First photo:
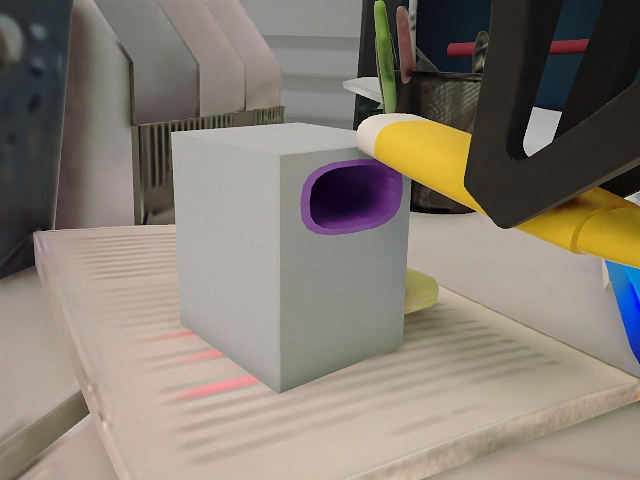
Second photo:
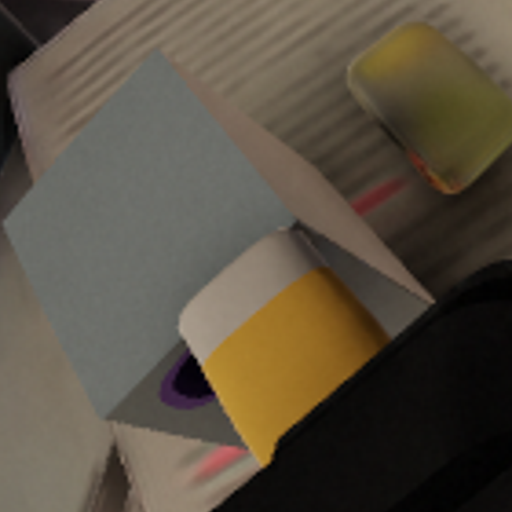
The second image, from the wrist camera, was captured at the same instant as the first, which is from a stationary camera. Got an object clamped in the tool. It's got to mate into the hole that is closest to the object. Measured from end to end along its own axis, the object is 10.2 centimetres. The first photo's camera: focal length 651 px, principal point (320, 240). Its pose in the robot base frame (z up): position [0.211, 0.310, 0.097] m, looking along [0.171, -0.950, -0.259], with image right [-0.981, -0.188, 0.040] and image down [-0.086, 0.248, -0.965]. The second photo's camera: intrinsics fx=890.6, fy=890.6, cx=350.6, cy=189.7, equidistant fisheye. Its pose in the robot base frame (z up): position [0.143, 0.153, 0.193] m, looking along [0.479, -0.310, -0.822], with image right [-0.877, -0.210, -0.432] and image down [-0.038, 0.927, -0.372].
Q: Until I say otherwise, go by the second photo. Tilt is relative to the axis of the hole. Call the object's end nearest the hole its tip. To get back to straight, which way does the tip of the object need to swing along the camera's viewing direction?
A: Away from the camera
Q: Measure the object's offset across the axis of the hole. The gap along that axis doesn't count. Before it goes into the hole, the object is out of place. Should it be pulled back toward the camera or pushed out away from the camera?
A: Pushed out
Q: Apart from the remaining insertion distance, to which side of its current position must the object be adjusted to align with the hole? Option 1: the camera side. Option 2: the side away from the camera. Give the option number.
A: 2
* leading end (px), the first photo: (388, 132)
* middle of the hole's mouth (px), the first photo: (354, 196)
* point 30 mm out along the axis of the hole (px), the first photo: (439, 218)
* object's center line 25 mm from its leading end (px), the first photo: (452, 160)
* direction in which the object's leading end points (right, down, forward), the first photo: [-0.58, -0.40, 0.71]
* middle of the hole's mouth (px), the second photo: (245, 337)
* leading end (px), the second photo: (236, 275)
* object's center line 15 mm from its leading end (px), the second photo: (287, 348)
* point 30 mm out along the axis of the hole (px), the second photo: (337, 464)
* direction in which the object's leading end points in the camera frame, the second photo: [-0.57, -0.71, 0.40]
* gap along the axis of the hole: 0.14 cm
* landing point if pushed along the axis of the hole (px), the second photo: (232, 269)
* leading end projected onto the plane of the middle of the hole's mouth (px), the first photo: (384, 131)
